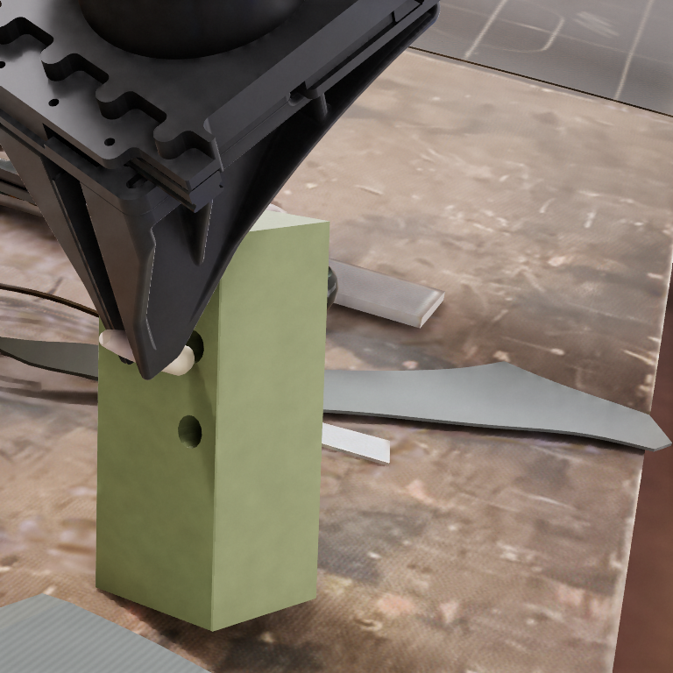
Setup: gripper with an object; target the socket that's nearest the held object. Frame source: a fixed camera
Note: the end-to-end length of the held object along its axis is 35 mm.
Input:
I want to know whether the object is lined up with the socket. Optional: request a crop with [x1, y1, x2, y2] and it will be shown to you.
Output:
[60, 290, 220, 450]
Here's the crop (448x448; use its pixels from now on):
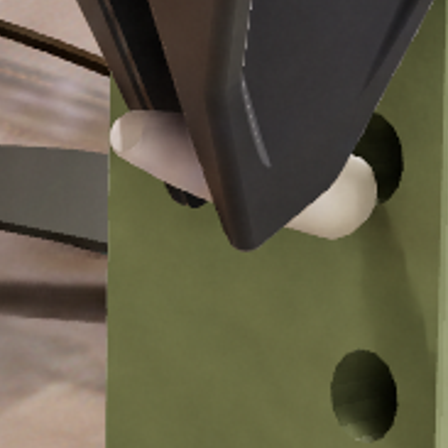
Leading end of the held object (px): (350, 199)
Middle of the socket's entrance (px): (369, 158)
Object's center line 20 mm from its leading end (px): (223, 160)
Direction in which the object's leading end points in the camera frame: [0.53, 0.19, 0.82]
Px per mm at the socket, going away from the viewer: 7.0
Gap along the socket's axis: 0.0014 m
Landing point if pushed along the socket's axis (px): (361, 197)
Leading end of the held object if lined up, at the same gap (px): (358, 160)
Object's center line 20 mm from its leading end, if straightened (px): (194, 228)
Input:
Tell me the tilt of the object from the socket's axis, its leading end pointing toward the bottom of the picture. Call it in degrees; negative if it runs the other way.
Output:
16.9
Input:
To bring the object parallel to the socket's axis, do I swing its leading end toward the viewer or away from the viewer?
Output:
Toward
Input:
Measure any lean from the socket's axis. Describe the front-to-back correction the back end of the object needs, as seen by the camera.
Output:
Leaning away from the camera
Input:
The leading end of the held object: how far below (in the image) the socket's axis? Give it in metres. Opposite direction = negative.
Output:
0.0035
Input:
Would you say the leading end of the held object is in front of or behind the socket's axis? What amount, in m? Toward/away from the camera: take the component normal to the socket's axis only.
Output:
0.0021 m behind
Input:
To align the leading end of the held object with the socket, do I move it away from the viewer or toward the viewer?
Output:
Toward
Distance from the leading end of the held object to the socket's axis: 0.0041 m
